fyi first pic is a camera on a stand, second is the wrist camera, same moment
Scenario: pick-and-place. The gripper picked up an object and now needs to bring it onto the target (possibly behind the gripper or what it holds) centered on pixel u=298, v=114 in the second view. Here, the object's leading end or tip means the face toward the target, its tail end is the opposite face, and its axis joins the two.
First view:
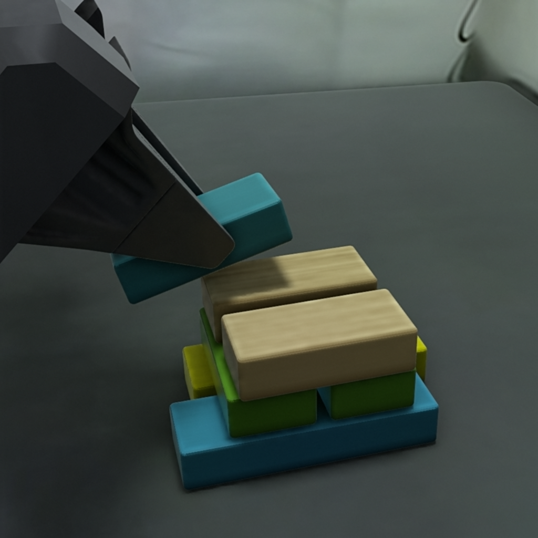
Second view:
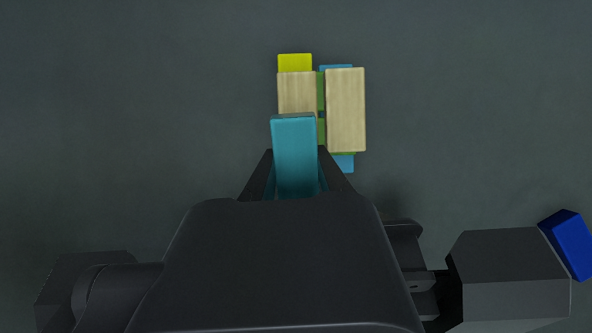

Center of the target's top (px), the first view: [287, 272]
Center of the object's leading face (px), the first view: [205, 256]
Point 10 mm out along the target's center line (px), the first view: [286, 246]
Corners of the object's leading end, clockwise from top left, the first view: [120, 270], [272, 210], [295, 241], [131, 307]
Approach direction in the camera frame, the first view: [0.03, 0.87, 0.49]
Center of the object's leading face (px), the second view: [296, 155]
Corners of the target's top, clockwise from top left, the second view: [275, 71], [316, 69], [319, 155], [280, 156]
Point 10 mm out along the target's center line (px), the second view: [298, 112]
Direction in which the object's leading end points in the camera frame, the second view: [0.01, -0.36, 0.93]
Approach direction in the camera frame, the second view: [0.00, -0.12, 0.99]
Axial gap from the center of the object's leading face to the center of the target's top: 9 mm
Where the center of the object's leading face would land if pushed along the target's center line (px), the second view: [296, 154]
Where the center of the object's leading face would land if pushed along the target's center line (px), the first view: [207, 281]
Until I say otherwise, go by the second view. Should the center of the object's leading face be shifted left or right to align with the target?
Right
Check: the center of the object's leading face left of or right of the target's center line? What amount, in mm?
Left, 1 mm
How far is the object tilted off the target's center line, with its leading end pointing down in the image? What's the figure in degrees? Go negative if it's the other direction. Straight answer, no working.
-14.4
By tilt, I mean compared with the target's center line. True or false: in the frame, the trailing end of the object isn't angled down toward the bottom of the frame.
False
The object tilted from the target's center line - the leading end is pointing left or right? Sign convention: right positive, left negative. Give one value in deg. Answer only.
0.7
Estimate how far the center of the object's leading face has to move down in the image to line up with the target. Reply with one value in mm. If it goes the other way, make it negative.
-27
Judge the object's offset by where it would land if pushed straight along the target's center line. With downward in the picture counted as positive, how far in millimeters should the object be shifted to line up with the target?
-27 mm
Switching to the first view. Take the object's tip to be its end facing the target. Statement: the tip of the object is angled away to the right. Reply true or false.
true
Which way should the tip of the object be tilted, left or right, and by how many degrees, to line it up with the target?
Left, 14.4 degrees
